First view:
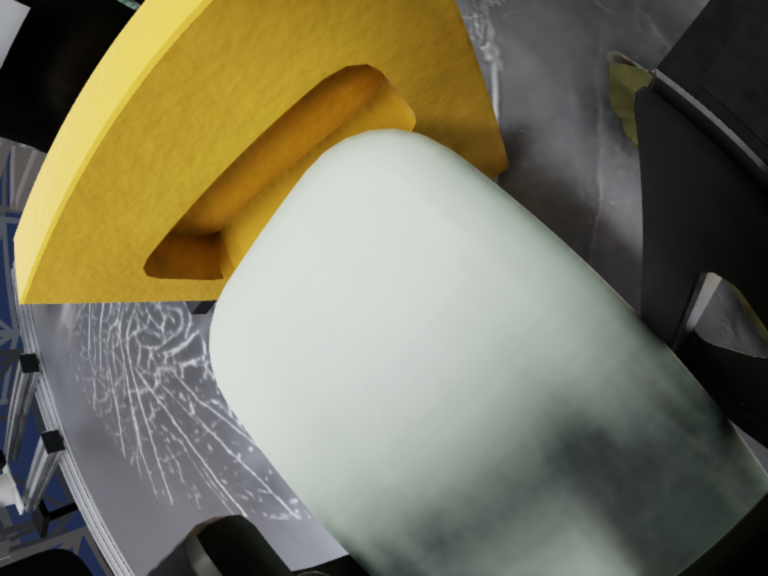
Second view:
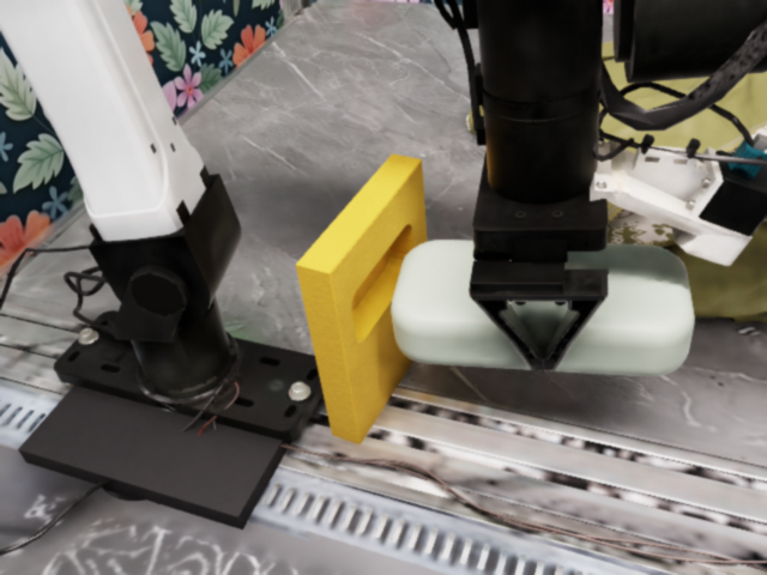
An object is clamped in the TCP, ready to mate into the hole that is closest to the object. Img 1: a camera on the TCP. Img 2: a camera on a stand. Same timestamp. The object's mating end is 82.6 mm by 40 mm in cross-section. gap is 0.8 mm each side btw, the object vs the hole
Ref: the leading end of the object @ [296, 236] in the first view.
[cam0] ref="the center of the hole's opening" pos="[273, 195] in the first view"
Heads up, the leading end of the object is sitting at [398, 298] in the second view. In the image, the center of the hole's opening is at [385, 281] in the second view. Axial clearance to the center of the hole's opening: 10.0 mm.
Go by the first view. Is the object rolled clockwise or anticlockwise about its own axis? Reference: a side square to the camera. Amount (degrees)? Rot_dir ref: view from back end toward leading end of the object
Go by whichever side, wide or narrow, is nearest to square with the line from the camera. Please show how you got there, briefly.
Across its leading end, its midline runs from [248, 302] to [354, 162]
Square to the camera, that would run from [230, 298] to [365, 176]
So it's rolled about 19° anticlockwise
Answer: Anticlockwise, 19 deg

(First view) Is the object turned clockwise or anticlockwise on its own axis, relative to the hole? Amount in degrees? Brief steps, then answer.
Across its leading end, its midline runs from [248, 302] to [354, 162]
Matched to the hole, that would run from [249, 302] to [354, 162]
So it's rolled about 1° clockwise
Answer: Clockwise, 1 deg

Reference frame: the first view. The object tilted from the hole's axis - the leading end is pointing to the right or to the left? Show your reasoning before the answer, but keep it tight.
Leading end at [296, 236]
50 mm back along its center line: [422, 371]
If it were straight, that would be at [382, 400]
The difference has a component of 46.3 px to the right
At about 4.11 px/mm, that's 46.3 / 4.11 = 11.3 mm
Its back end leans asin(11.3 / 50) = 13° that way, so its leading end points to the left
Answer: Left

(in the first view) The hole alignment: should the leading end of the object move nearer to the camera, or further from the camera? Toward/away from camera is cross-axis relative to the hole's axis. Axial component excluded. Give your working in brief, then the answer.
The first view: leading end at [296, 236], hole at [273, 195]
The second view: leading end at [398, 298], hole at [385, 281]
Let g be the gap along the axis, d the offset away from the first view's camera, and s the offset to the right in the first view
s ≈ 1.0 mm
In the first view it looks 13.0 mm out along the axis: 0.85 g + 0.52 d = 13.0
In the second view it looks 7.9 mm across the axis (down is positive): 0.96 d - 0.29 s = 7.9
Solving: g = 10.1 mm, d = 8.5 mm
Answer: Nearer

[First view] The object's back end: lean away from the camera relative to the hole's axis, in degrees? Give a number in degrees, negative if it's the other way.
-9

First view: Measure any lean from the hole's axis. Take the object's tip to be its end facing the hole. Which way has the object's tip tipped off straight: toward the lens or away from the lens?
Away from the lens, by 9°.

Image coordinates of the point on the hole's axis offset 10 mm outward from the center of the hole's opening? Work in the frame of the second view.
[399, 285]

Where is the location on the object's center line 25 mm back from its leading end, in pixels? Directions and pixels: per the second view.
[437, 299]

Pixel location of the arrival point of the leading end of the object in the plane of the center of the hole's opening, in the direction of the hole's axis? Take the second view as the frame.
[384, 294]

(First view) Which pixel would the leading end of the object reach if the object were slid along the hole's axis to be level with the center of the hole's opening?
[283, 208]
